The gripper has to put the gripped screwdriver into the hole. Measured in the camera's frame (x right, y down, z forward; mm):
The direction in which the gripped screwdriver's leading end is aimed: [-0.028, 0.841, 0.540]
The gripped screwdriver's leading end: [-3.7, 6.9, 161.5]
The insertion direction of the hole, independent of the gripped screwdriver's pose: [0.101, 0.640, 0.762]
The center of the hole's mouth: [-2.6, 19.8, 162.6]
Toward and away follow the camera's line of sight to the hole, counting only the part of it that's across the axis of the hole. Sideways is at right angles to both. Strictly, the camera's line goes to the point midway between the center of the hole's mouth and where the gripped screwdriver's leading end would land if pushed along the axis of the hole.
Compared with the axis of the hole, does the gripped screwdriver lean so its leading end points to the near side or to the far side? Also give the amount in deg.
16° to the near side

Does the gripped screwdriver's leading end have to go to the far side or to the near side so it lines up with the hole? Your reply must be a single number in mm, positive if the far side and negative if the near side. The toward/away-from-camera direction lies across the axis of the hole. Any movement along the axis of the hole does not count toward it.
-9.0

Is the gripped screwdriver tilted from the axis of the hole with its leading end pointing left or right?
left
